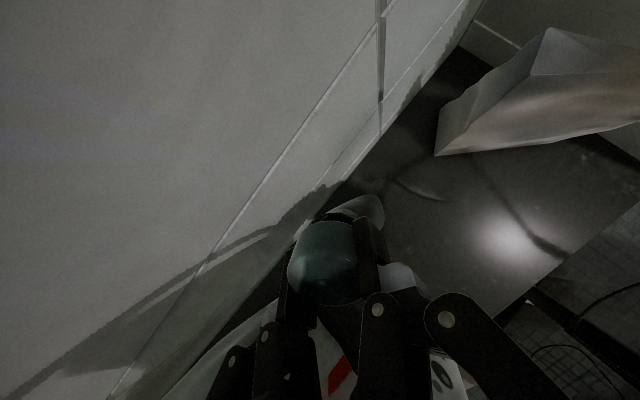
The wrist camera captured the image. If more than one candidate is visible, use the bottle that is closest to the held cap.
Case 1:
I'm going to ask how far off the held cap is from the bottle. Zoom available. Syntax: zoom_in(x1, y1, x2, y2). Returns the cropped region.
zoom_in(260, 200, 380, 320)
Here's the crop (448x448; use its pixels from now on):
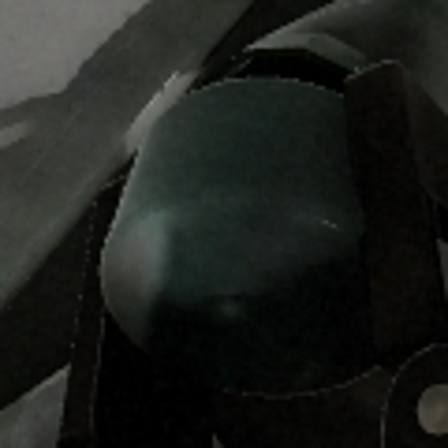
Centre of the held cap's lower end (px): (268, 173)
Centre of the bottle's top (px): (283, 153)
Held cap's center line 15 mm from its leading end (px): (253, 256)
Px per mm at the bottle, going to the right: 6.5
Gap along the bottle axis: 0.0097 m
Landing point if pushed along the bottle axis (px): (281, 154)
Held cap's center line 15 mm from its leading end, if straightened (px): (242, 207)
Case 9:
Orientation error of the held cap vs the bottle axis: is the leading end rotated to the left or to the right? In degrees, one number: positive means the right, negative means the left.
-3.7
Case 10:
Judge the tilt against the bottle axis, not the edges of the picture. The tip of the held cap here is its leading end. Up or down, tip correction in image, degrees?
Down 26.6°
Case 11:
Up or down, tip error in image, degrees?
Up 26.6°
